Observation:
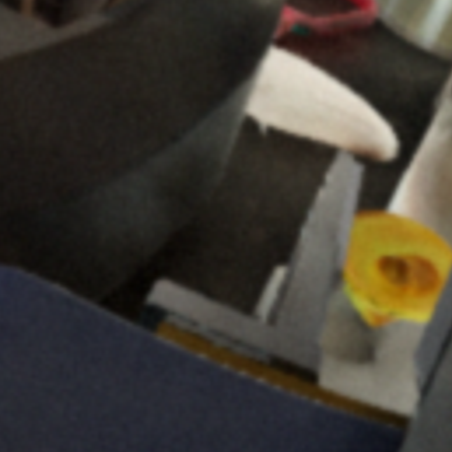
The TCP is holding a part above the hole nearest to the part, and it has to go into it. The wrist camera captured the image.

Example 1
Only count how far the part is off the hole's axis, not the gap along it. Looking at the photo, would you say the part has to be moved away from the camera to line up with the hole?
Yes
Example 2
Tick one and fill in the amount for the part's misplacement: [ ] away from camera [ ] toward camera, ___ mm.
Toward camera, 4 mm
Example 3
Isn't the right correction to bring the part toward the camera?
No
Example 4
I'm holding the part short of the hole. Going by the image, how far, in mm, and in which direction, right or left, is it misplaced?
3 mm, right
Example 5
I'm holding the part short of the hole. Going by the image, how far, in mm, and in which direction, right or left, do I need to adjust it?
3 mm, left
